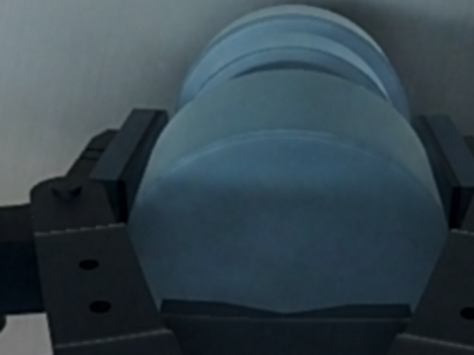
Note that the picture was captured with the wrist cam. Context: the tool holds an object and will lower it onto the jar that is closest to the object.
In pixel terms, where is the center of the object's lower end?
[288, 200]
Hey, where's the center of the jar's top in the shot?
[289, 158]
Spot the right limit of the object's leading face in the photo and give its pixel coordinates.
[431, 204]
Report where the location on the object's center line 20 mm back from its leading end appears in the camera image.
[287, 266]
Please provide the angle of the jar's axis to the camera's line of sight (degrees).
18°
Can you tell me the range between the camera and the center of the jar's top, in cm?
14.6 cm
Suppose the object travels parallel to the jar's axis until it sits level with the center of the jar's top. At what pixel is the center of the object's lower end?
[289, 188]
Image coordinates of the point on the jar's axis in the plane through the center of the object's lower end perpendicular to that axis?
[289, 169]
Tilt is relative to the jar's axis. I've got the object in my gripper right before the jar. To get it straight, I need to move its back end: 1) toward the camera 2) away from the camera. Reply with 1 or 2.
1
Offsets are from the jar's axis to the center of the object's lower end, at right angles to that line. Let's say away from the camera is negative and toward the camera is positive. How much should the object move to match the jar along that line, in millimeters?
+6.0 mm
